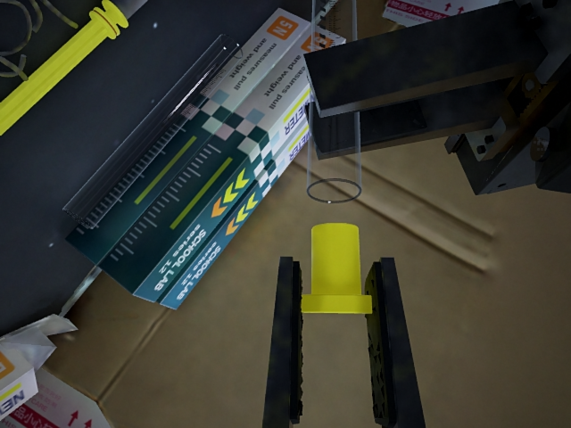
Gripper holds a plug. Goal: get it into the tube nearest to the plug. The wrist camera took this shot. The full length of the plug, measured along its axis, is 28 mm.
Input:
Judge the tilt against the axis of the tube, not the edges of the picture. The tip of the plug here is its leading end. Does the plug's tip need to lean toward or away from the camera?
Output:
It needs to lean away from the camera.

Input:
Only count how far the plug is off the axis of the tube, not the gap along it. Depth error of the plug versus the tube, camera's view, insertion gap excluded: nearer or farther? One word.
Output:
farther

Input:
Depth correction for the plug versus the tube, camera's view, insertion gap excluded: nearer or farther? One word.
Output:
nearer

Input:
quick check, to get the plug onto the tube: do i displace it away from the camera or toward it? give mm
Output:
toward the camera, 5.3 mm
